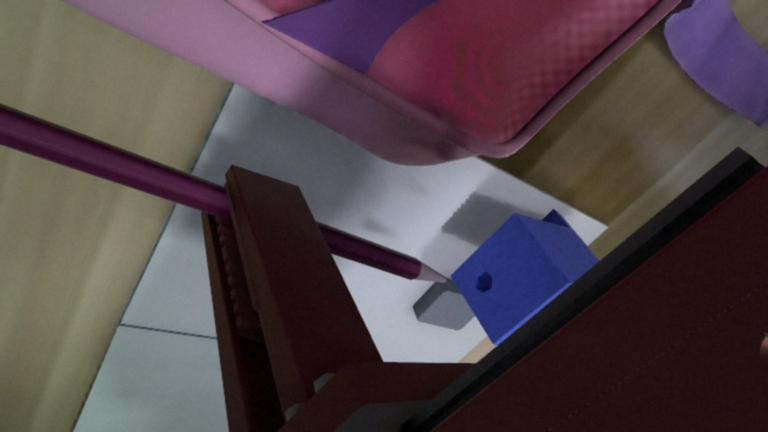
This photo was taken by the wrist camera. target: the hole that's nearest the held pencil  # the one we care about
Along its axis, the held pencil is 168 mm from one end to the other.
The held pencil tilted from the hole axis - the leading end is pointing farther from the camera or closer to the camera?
closer
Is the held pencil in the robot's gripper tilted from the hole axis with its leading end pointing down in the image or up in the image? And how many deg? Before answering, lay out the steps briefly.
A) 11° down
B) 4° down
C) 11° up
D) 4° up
Leading end at (451, 282)
50 mm back along its center line: (351, 247)
If it were straight, that would be at (356, 276)
The difference has a component of 29.4 px up in the image
At about 3.1 px/mm, that's 29.4 / 3.1 = 9.5 mm
Its tail end leans asin(9.5 / 50) = 11° that way, so its leading end points down in the image
So: A
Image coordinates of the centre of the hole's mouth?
(483, 281)
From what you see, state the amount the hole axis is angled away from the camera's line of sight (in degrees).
33
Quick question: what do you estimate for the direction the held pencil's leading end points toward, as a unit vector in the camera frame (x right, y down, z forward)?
[0.75, 0.32, 0.58]
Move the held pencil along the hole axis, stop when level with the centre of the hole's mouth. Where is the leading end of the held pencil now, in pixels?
(483, 284)
